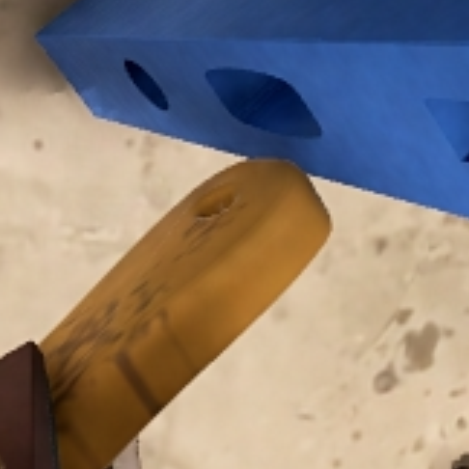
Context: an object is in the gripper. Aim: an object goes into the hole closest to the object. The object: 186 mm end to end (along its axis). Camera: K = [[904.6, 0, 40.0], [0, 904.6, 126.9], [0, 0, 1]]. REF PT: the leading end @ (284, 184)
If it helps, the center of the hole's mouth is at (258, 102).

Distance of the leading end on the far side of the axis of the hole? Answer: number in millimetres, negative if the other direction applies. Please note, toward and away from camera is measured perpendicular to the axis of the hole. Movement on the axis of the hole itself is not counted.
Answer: 6
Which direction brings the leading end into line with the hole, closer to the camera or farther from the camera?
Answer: closer
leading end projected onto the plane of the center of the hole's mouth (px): (305, 165)
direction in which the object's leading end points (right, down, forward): [0.70, -0.58, 0.42]
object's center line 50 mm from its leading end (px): (127, 344)
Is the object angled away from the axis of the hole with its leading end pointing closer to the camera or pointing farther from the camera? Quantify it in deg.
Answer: farther, 16 degrees
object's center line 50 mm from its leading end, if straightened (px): (108, 343)
